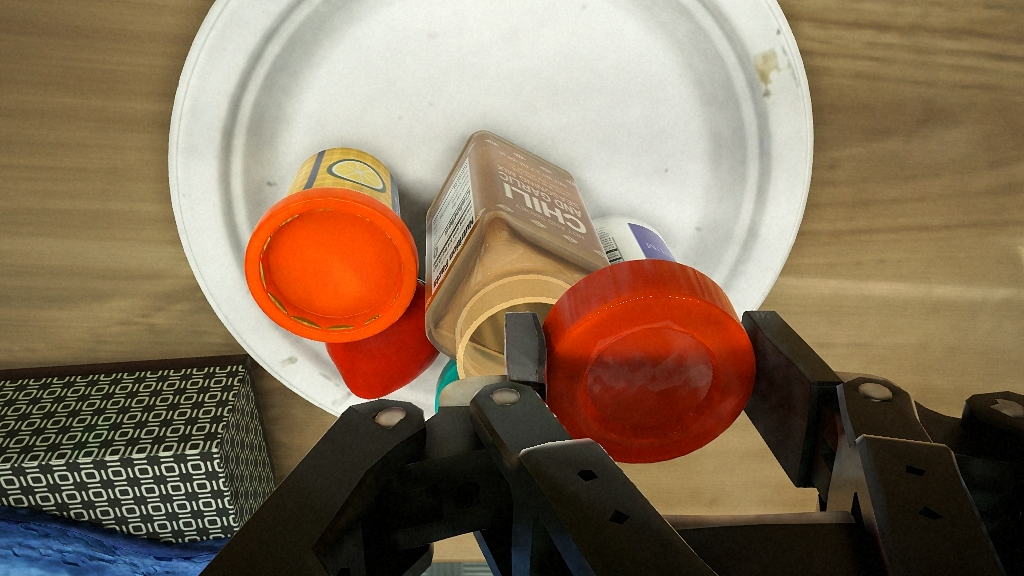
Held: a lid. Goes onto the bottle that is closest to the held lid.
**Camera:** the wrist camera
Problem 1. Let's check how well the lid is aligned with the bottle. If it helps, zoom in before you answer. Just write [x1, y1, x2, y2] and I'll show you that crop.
[270, 6, 840, 576]
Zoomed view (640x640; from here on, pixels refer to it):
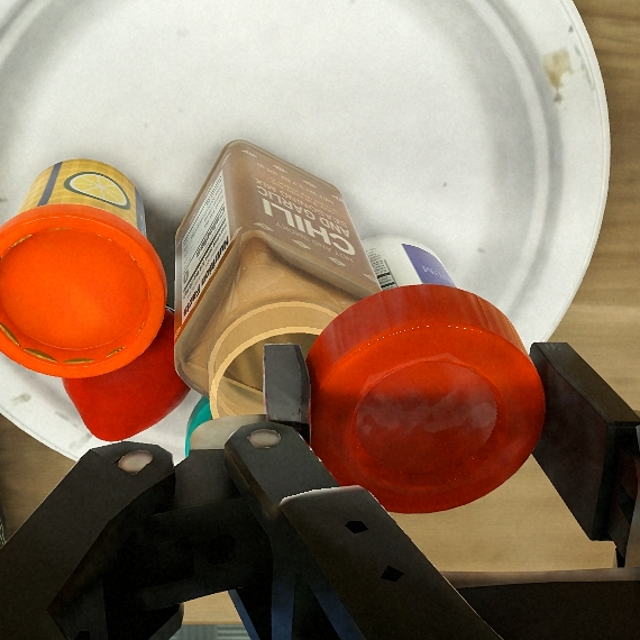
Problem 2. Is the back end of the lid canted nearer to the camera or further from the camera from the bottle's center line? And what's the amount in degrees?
1.2° nearer
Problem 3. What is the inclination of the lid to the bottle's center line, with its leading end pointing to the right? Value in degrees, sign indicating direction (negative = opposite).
2.9
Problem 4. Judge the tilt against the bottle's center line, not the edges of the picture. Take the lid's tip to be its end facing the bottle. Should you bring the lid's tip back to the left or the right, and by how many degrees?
The left, 2.9°
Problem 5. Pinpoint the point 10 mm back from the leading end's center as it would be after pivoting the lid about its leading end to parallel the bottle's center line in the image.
(426, 413)
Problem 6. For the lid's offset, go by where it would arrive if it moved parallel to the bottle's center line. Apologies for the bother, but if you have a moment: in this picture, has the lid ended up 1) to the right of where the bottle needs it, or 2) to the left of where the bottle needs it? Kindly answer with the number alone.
1
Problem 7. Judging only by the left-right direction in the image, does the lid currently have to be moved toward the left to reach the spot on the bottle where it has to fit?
Yes
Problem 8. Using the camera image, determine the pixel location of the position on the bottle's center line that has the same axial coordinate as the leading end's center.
(304, 453)
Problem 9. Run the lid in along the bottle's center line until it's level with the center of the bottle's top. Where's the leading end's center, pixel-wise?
(391, 331)
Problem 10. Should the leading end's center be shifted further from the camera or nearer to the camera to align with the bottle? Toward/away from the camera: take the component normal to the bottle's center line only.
further
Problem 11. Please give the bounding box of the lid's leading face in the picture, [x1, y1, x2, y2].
[300, 283, 525, 469]
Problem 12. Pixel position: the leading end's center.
(413, 382)
